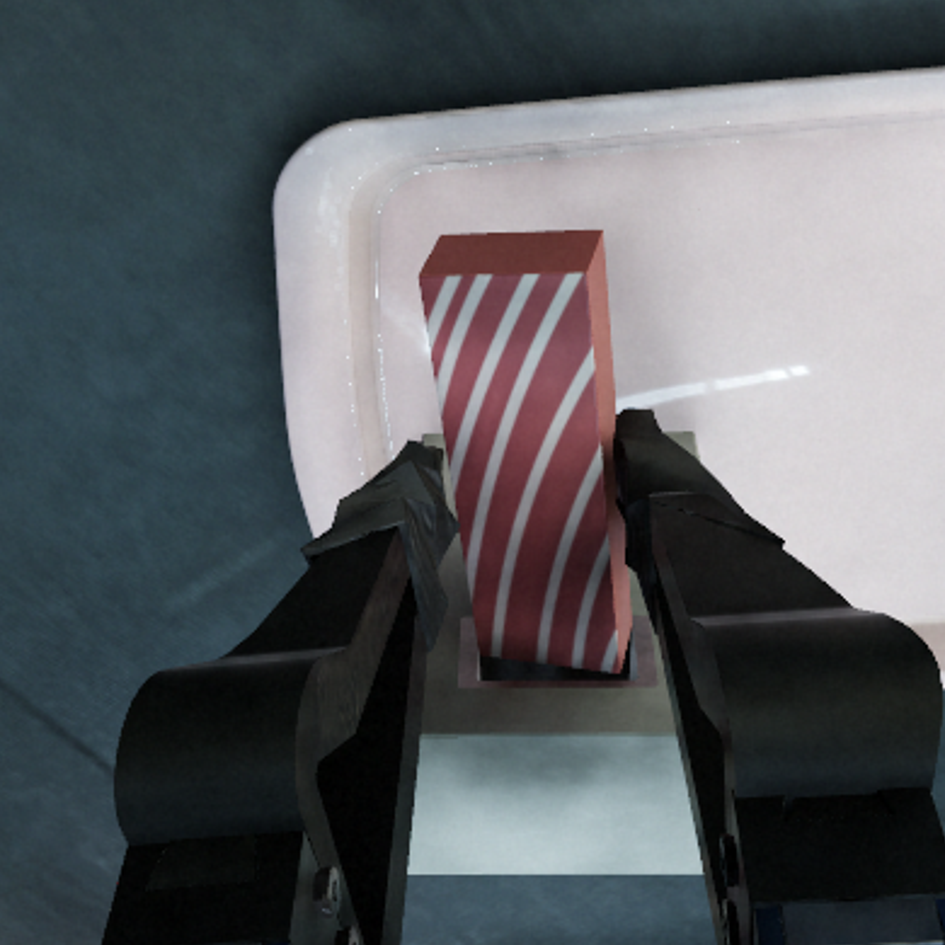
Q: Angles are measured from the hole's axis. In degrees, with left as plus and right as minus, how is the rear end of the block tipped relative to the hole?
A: +5.9°
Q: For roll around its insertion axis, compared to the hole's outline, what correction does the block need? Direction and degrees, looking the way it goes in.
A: Counterclockwise 15.4°
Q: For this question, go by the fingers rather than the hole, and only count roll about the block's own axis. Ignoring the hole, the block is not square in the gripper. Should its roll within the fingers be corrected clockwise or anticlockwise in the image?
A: Anticlockwise
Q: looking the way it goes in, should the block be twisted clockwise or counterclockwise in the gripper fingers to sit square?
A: counterclockwise
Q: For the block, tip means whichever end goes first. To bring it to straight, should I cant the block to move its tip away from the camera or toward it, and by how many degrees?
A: Tip toward the camera, 2.4°
